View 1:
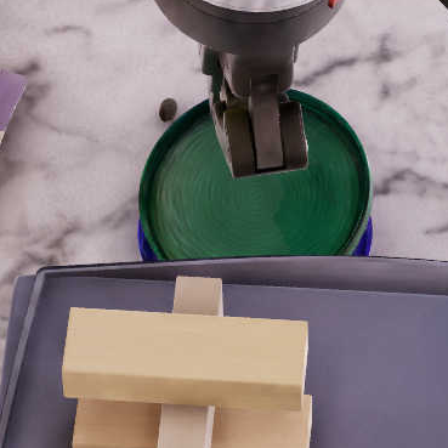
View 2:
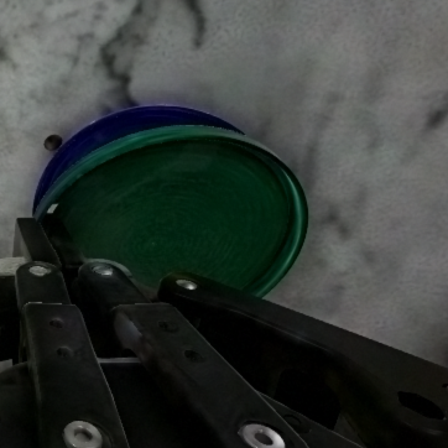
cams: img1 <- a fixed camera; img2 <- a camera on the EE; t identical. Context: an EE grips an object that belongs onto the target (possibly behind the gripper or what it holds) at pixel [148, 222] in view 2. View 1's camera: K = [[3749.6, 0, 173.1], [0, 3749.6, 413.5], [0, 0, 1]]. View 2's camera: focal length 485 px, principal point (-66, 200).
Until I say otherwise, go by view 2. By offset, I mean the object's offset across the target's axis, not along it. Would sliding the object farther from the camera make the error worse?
No
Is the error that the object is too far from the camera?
No
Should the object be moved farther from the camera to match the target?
Yes
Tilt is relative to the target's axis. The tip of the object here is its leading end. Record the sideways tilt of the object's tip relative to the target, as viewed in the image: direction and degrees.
Left, 7.1°
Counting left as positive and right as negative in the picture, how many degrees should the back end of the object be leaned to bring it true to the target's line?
7.1°
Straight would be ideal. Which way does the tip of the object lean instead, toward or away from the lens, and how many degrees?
Toward the lens, 18.1°
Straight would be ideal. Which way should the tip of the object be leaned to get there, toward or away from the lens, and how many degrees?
Away from the lens, 18.1°
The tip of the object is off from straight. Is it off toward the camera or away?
toward
